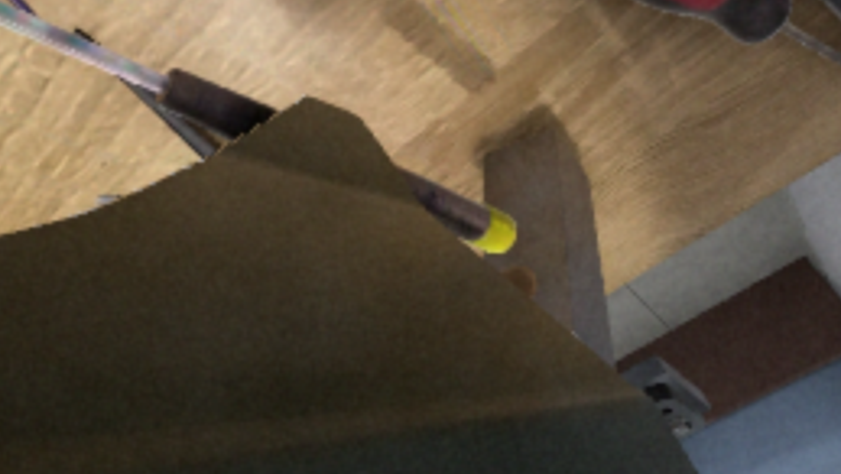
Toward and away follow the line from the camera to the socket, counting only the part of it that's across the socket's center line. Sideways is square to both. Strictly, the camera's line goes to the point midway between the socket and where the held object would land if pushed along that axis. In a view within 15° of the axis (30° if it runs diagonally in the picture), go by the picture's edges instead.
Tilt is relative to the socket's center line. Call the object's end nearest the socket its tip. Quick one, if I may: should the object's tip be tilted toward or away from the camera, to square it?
Toward

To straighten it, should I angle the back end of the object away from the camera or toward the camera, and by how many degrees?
Away from the camera, 2.4 degrees

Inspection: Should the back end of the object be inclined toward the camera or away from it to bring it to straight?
The back end should be inclined 2.4° away from the camera.

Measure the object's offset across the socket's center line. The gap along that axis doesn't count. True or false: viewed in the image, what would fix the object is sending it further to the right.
False

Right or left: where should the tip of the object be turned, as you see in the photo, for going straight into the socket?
left

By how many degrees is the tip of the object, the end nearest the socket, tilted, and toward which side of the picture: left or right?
15.2° to the right
